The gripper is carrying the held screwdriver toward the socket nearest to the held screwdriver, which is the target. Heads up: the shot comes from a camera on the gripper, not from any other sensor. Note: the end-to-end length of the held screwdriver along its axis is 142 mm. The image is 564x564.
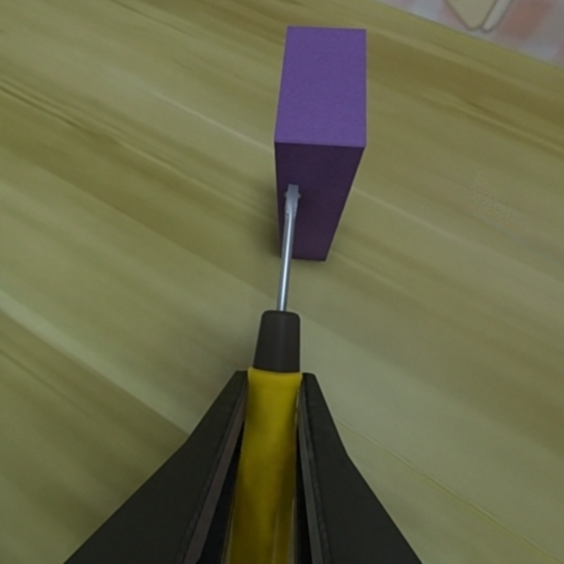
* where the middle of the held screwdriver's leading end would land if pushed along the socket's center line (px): (293, 183)
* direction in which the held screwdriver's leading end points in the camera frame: [0.10, -0.98, 0.16]
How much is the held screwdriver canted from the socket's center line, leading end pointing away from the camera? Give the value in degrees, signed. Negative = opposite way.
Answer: -8
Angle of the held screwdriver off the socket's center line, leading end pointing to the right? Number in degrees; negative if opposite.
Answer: 0
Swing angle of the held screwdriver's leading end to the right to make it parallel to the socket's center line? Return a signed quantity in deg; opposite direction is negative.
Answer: 0
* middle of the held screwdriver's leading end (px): (293, 185)
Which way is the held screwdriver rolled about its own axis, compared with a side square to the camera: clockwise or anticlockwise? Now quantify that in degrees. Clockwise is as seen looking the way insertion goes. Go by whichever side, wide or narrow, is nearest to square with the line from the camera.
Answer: Unclear from this view: probably between 27° clockwise and 8° anticlockwise. A closer look or another angle would help.
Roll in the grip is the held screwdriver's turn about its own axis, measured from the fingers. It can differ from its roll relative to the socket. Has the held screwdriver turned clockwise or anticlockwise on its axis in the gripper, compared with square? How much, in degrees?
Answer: Hard to tell from this view: probably between 22° clockwise and 13° anticlockwise. I'd look again from closer, or from another side.
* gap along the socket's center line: 1 mm
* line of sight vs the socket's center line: 55°
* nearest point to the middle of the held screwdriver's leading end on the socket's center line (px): (292, 196)
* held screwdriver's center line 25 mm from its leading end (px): (286, 252)
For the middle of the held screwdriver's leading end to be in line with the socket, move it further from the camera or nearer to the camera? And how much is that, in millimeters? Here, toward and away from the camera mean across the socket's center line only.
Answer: 7 mm further
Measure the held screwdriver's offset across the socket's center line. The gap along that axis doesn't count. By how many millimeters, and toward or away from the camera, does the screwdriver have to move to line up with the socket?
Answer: 7 mm away from the camera.
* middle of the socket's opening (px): (292, 195)
